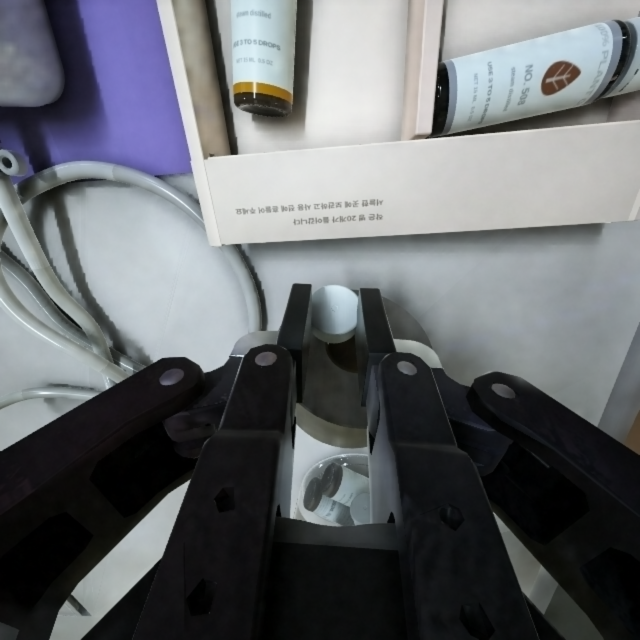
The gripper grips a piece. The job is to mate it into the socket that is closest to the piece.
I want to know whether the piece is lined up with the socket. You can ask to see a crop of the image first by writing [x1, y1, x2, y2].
[230, 230, 400, 400]
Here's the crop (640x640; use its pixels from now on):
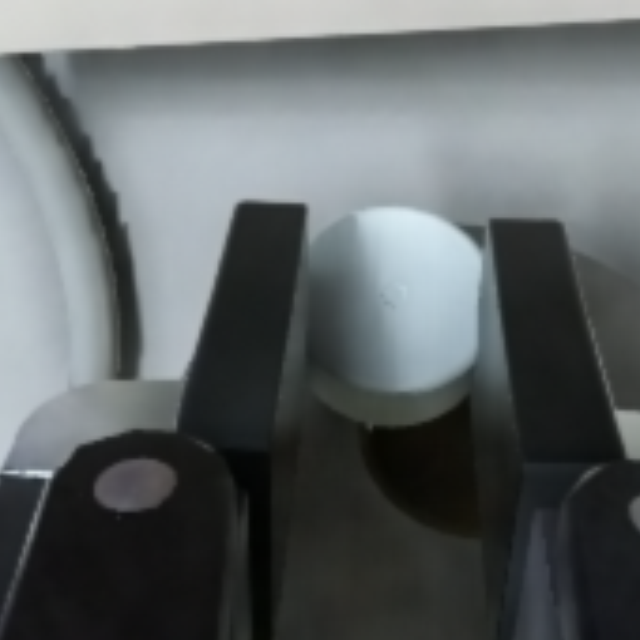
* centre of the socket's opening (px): [470, 437]
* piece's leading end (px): [390, 333]
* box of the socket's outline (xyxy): [368, 355, 572, 529]
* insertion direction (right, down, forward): [-0.05, 0.61, 0.79]
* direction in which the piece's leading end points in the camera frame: [0.00, 0.39, 0.92]
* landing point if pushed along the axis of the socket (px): [379, 406]
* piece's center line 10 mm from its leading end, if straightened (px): [399, 274]

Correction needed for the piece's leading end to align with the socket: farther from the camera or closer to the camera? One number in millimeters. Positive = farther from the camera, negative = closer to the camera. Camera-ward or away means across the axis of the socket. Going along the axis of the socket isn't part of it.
-1.5

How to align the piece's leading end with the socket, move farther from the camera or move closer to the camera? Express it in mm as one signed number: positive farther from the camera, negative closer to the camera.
-1.5

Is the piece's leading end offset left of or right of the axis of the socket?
left

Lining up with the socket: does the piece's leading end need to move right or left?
right

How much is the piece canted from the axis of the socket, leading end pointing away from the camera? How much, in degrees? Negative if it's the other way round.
15
